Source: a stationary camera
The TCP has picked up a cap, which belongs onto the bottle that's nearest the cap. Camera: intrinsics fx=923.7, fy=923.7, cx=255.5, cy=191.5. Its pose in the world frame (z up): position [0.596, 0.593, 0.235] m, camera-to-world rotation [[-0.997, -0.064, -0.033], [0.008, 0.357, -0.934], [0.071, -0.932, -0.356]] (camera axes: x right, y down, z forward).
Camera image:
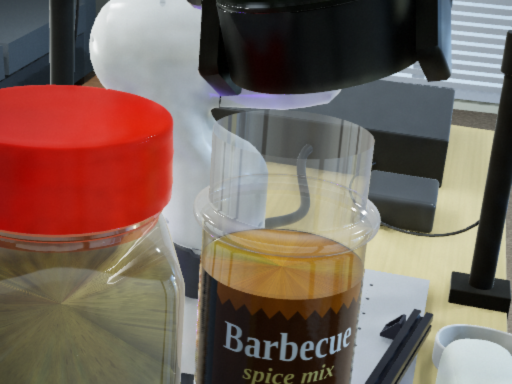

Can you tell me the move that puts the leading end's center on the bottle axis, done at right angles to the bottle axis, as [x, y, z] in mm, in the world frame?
[7.5, 2.2, 0.0]
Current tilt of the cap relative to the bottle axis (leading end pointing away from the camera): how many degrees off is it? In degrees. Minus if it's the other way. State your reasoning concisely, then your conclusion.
If it were straight, the cap would be seen about 78° from end-on
It's seen about 73° from end-on
Its back end leans 78 - 73 = 5° towards the camera, so its leading end points away from the camera
Answer: 5
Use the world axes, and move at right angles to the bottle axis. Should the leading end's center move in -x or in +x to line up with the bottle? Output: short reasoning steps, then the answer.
Move right ≈ -7.3 mm, along [-1.00, 0.09, 0.00]
Move away from the camera ≈ -2.8 mm, along [-0.09, -1.00, 0.00]
x: -7.3 × -1.0 + -2.8 × -0.09 = 7.6 mm
Answer: +x
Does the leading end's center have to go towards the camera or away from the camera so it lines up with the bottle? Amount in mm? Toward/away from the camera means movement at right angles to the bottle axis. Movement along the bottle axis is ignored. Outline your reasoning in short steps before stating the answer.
Leading end at (327, 59), bottle at (288, 201)
Gap along the axis ≈ 42.0 mm
Pushed straight on, it lands at (313, 200)
Its miss has a component of 3.5 px away from the camera
Scale that way ≈ 1.24 px/mm
Offset = 3.5 / 1.24 = 2.8 mm
Answer: 2.8 mm towards
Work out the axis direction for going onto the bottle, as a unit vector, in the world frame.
[0.00, 0.00, -1.00]
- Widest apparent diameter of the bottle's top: 179 px
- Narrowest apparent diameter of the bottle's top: 65 px
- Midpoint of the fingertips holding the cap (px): (322, 88)
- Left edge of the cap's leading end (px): (231, 73)
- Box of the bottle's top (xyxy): [199, 170, 377, 237]
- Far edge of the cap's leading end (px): (327, 32)
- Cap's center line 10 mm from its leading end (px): (322, 24)
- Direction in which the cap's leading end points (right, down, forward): [0.18, 0.89, 0.41]
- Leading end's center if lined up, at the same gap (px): (301, 58)
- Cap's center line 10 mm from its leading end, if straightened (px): (331, 23)
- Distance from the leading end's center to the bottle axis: 7.8 mm
